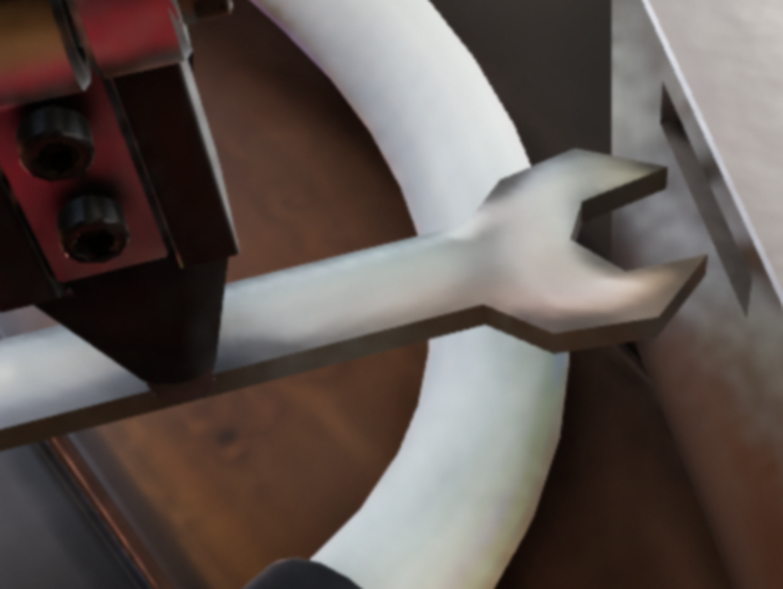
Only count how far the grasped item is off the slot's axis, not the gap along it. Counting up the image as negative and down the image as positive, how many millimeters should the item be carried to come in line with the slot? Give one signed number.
-2.3 mm
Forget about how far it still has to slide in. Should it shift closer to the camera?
Yes
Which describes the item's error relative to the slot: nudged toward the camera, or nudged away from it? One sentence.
It's nudged away from the camera.
